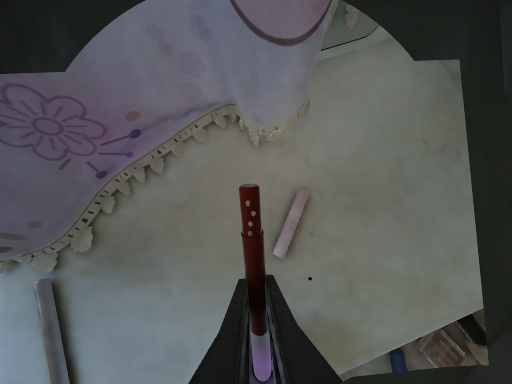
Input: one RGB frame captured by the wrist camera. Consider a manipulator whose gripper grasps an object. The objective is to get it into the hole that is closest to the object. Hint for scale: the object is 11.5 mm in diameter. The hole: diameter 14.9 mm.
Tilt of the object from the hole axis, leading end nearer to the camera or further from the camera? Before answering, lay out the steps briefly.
If it were straight, the object would be seen about 22° from end-on
It's seen about 27° from end-on
Its tail end leans 27 - 22 = 5° further from the camera, so its leading end points nearer to the camera
Answer: nearer
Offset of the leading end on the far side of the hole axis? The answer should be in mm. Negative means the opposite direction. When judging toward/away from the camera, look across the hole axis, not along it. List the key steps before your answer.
Leading end at (262, 370), hole at (262, 367)
Gap along the axis ≈ 3.4 mm
Pushed straight in, it lands at (262, 373)
Its miss has a component of 6.0 px nearer to the camera
Scale that way ≈ 1.95 px/mm
Offset = 6.0 / 1.95 = 3.1 mm
Answer: -3.1
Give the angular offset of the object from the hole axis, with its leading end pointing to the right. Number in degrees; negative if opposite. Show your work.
Leading end at (262, 370)
50 mm back along its center line: (258, 314)
If it were straight, that would be at (257, 321)
The difference has a component of 1.3 px to the right
At about 1.73 px/mm, that's 1.3 / 1.73 = 0.8 mm
Its tail end leans asin(0.8 / 50) = 1° that way, so its leading end points to the left
Answer: -1
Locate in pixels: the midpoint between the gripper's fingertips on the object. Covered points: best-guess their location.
(256, 283)
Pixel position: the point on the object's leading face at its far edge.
(261, 359)
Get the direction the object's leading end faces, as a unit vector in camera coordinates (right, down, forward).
[0.06, 0.96, 0.28]
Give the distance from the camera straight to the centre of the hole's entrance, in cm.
17.0 cm
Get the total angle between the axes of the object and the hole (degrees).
5°
